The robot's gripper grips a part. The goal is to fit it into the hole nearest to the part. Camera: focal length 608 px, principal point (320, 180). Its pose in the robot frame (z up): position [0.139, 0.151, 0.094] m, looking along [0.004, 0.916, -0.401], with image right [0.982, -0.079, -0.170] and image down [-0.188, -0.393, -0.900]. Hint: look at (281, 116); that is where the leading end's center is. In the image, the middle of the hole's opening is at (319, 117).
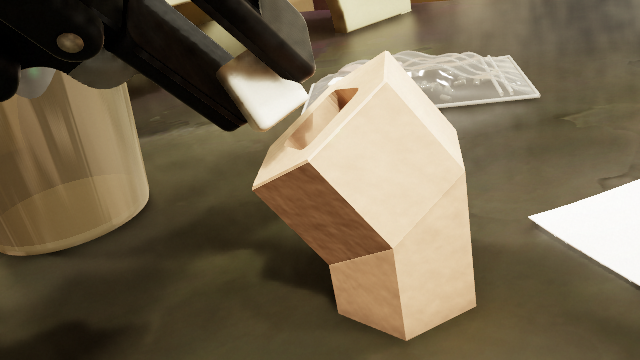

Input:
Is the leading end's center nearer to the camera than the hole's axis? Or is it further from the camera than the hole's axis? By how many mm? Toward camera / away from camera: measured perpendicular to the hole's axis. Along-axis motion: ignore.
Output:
further, 2.9 mm

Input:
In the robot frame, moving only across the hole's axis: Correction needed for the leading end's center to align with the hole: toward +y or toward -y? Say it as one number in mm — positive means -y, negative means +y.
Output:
1.8

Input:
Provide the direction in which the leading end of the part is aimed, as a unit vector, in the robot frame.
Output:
[0.40, -0.17, -0.90]

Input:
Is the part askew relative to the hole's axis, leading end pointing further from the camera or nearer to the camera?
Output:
nearer

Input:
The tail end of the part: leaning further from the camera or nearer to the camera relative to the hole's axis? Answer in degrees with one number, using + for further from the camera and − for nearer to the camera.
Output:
4

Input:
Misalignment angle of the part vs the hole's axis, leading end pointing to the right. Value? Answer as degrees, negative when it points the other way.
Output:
-9

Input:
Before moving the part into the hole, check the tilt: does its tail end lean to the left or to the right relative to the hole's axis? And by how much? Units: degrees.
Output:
right, 9°

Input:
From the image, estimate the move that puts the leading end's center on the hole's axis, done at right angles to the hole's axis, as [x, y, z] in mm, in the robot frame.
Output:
[5.6, -1.8, 3.7]

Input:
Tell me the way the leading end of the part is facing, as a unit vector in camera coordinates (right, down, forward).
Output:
[0.56, 0.80, 0.21]

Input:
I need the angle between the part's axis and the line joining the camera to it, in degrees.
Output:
85°

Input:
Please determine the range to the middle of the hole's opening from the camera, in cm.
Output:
14.5 cm

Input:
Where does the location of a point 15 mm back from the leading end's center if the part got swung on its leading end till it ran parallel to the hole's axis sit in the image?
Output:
(237, 69)

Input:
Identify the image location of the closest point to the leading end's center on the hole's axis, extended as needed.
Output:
(302, 99)

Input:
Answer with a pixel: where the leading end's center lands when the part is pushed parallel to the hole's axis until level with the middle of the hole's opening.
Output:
(299, 134)
